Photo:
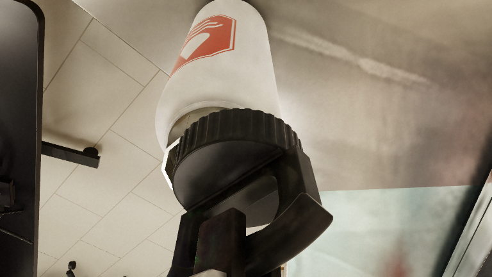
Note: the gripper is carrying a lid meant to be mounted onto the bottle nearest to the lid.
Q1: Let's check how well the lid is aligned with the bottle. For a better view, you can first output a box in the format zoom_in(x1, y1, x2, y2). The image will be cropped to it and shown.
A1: zoom_in(140, 0, 400, 260)
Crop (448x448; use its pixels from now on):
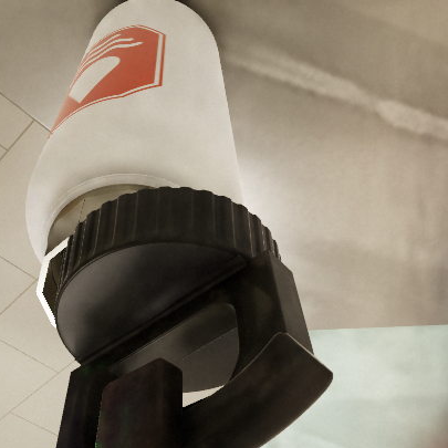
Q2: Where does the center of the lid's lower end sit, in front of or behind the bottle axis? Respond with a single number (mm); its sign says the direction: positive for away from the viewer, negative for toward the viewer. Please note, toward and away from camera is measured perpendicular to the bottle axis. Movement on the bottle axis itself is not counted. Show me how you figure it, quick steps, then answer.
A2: Leading end at (172, 273), bottle at (127, 295)
Gap along the axis ≈ 7.0 mm
Pushed straight on, it lands at (173, 259)
Its miss has a component of 38.7 px toward the viewer
Scale that way ≈ 2.24 px/mm
Offset = 38.7 / 2.24 = 17.3 mm
Final answer: -17.3
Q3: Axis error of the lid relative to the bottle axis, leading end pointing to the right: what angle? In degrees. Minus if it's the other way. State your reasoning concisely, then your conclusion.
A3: Leading end at (172, 273)
30 mm back along its center line: (172, 349)
If it were straight, that would be at (171, 344)
The difference has a component of 1.4 px to the right
At about 3.62 px/mm, that's 1.4 / 3.62 = 0.4 mm
Its back end leans asin(0.4 / 30) = 1° that way, so its leading end points to the left
Final answer: -1
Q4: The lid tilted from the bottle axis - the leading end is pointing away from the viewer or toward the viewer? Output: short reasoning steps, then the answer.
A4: If it were straight, the lid would be seen about 40° from end-on
It's seen about 44° from end-on
Its back end leans 44 - 40 = 4° away from the viewer, so its leading end points toward the viewer
Final answer: Toward
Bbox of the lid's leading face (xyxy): [63, 184, 280, 342]
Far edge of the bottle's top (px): (124, 356)
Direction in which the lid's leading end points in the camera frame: [-0.01, -0.65, 0.76]
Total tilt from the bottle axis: 4°
